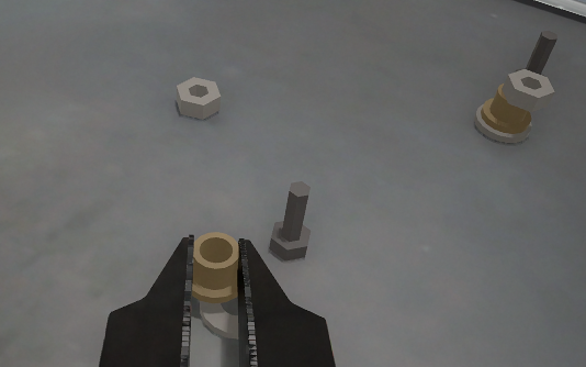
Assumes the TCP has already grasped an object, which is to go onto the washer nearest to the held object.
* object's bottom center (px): [214, 277]
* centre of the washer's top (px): [236, 302]
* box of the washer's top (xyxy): [199, 273, 273, 333]
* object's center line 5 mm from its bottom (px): [215, 262]
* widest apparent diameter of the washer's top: 73 px
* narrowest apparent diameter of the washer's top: 60 px
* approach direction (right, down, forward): [-0.08, 0.70, 0.71]
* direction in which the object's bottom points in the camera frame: [-0.06, 0.71, 0.70]
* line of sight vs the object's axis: 38.3°
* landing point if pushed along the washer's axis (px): [213, 286]
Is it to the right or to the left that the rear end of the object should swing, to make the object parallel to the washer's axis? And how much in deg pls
right, 1.0°
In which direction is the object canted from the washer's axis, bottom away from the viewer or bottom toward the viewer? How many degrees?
toward, 0.8°
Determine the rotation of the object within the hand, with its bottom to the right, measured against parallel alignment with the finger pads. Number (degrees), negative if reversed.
0.2
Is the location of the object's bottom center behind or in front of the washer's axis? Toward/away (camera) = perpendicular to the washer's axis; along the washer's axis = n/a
behind
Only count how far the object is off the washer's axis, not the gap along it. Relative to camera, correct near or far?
Near
